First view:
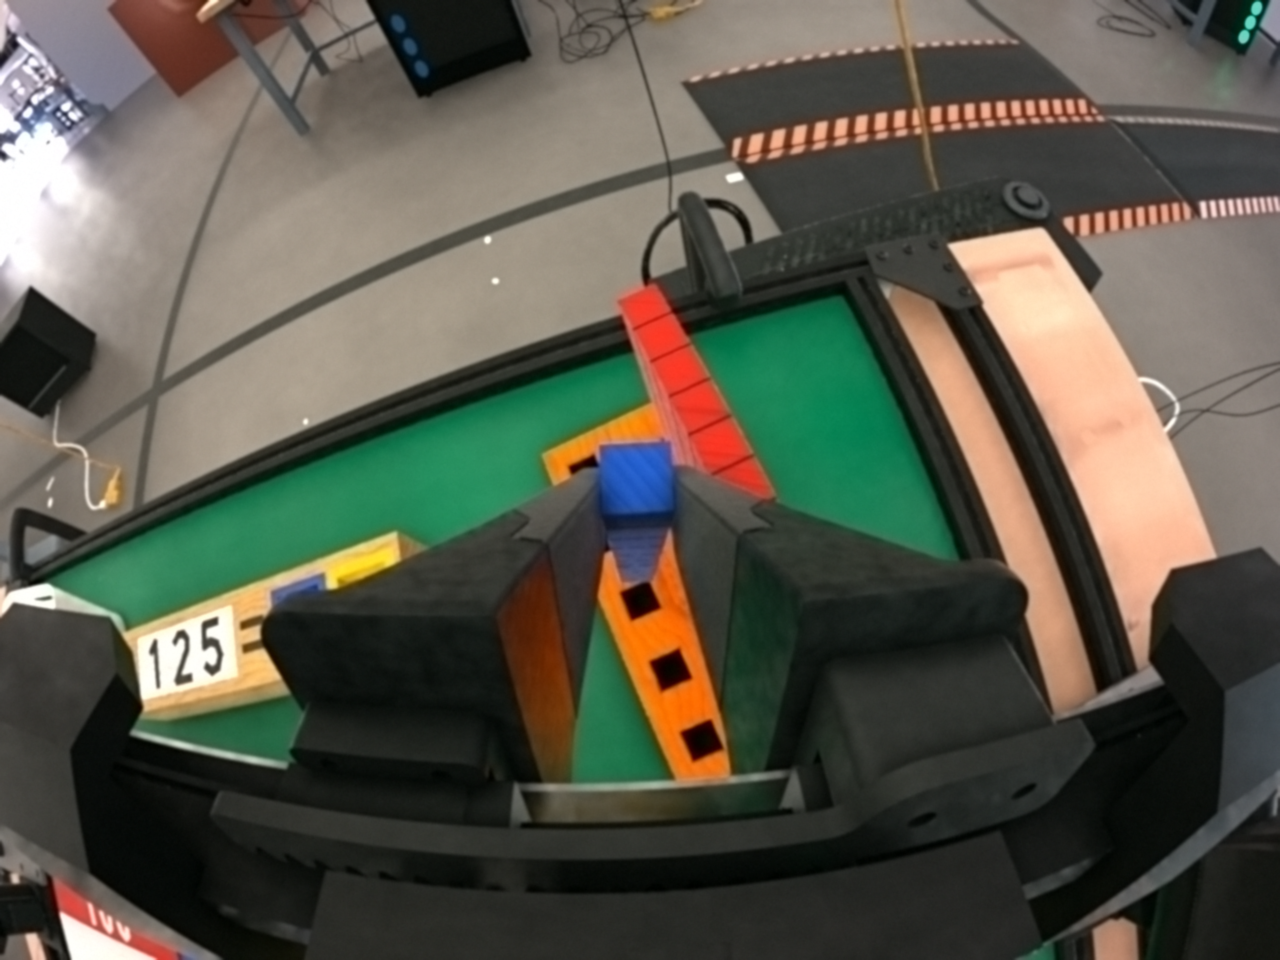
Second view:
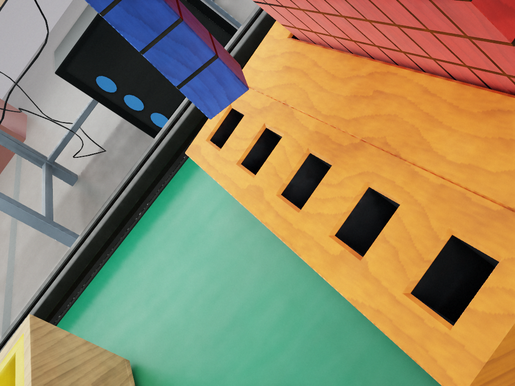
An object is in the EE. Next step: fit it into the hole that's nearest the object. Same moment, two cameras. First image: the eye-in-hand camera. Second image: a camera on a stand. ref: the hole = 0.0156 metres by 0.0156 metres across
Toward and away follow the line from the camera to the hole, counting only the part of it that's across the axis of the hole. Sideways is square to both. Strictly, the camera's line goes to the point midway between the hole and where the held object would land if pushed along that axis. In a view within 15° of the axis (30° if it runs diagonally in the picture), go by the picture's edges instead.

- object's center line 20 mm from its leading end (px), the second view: x=178, y=45
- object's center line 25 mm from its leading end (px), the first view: x=636, y=558

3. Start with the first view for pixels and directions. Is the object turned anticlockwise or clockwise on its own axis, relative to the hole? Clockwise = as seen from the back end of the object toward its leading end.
clockwise

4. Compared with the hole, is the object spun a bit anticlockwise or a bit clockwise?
clockwise

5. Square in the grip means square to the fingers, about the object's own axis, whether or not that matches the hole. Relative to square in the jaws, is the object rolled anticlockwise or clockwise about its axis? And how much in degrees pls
0°
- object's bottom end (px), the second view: x=225, y=92
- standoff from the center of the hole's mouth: 33 mm
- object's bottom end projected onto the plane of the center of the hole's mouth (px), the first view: x=648, y=579
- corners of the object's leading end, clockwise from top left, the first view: x=618, y=550, x=651, y=548, x=653, y=581, x=620, y=583
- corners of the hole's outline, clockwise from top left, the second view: x=307, y=149, x=332, y=163, x=299, y=210, x=277, y=193

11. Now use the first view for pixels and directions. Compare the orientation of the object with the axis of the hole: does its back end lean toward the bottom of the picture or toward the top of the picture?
down

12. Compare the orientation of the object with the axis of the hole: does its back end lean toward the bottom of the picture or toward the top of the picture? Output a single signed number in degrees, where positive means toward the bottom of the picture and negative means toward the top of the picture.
5
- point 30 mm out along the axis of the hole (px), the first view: x=627, y=589

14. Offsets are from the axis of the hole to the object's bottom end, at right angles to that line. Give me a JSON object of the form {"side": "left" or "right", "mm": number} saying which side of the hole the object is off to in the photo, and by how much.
{"side": "right", "mm": 4}

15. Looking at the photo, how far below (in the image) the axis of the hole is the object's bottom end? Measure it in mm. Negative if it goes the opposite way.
-9

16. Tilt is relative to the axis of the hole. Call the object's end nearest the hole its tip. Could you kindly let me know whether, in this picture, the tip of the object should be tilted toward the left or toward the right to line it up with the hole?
The tip should be tilted toward the right.
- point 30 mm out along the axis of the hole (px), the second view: x=226, y=124
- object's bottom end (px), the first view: x=636, y=566
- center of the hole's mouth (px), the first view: x=640, y=599
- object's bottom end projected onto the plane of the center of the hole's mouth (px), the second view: x=307, y=152
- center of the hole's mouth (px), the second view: x=303, y=179

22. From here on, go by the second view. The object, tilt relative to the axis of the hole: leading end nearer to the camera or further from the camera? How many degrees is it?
8° further

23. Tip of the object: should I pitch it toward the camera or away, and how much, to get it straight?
Toward, 8°
